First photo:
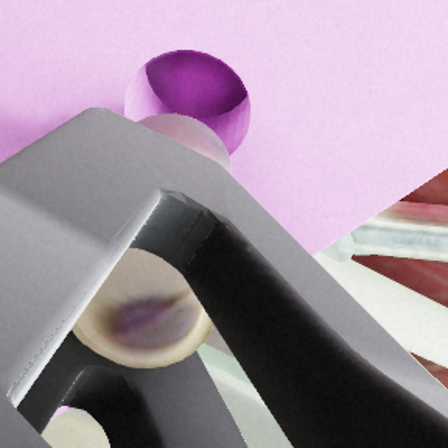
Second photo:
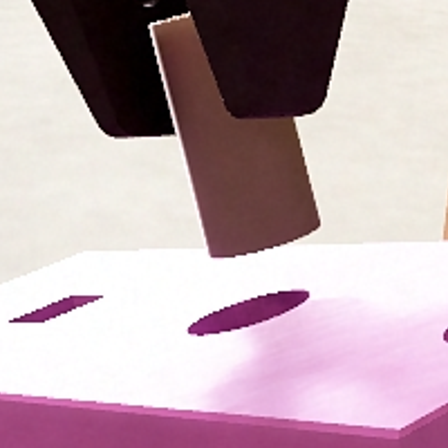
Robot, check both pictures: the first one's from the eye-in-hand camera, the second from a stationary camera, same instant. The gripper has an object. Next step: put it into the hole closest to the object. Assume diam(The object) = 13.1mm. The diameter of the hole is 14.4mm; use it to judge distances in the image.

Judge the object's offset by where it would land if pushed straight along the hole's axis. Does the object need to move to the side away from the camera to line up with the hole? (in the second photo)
Yes
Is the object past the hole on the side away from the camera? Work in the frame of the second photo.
No
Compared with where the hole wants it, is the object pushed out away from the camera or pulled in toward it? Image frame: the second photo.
Pulled in
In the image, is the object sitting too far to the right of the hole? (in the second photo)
Yes
